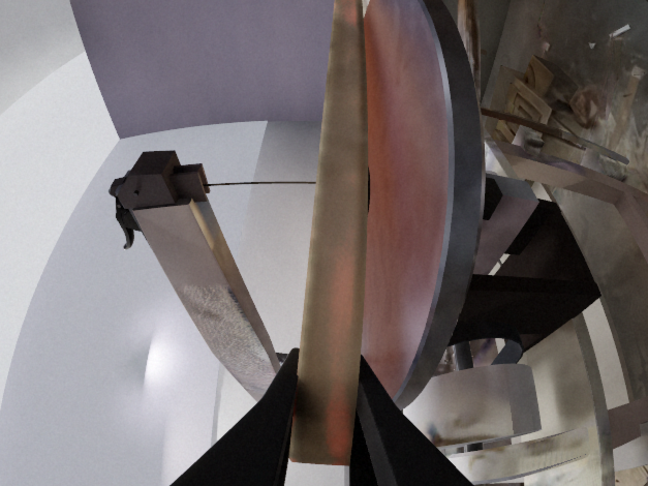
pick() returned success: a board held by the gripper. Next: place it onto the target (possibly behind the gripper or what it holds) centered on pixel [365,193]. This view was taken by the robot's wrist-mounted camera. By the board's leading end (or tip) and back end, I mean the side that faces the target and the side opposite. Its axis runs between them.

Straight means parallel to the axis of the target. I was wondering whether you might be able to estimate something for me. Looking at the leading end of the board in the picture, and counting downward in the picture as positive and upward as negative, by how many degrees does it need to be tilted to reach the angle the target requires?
-4°

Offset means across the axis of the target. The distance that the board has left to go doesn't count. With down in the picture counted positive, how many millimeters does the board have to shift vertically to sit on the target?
-1.5 mm
